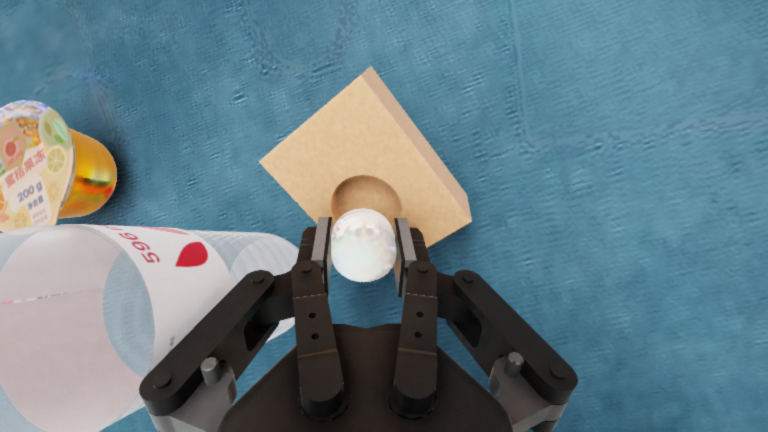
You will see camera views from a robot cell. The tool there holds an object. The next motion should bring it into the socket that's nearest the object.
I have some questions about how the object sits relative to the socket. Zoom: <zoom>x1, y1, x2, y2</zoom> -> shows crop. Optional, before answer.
<zoom>280, 120, 430, 270</zoom>
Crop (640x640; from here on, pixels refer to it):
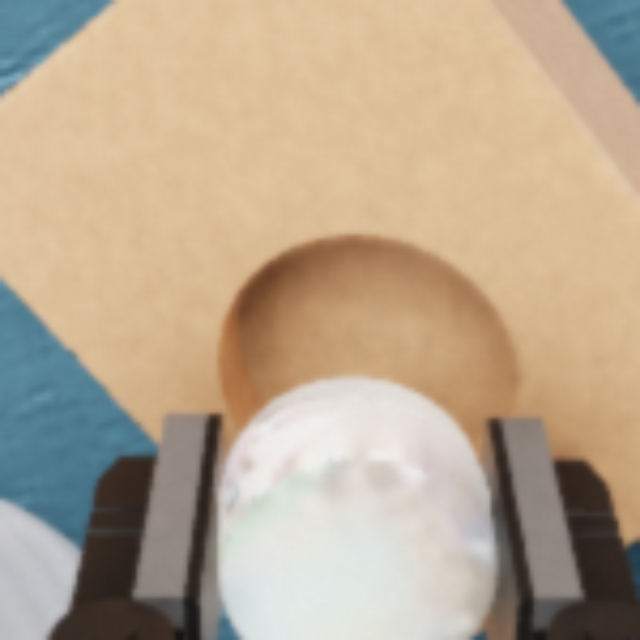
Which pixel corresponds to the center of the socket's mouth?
x=367, y=377
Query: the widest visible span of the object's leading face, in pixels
260
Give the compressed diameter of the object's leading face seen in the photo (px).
229
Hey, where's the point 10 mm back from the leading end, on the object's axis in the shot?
x=355, y=536
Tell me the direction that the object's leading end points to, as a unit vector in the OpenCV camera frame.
[-0.08, -0.43, 0.90]
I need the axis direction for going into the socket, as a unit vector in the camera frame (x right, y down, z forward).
[0.11, -0.46, 0.88]
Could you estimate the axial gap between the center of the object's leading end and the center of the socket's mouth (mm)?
13.8
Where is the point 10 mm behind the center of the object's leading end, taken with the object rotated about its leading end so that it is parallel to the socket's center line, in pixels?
x=339, y=539
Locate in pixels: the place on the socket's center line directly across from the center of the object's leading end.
x=350, y=430
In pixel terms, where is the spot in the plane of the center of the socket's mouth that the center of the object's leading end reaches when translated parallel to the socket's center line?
x=369, y=440
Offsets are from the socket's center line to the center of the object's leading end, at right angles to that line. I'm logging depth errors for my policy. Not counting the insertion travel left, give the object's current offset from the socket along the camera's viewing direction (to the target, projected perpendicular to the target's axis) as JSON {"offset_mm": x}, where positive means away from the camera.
{"offset_mm": 8.5}
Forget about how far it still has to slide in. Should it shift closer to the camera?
Yes
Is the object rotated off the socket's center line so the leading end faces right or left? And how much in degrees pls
10 deg left
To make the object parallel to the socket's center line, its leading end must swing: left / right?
Right
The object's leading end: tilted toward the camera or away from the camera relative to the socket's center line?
Away
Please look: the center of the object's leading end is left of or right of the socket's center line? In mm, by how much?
2.7 mm right
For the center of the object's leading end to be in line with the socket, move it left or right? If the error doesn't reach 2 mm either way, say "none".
Left
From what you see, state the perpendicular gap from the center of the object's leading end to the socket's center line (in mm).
8.9
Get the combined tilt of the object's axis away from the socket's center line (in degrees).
11
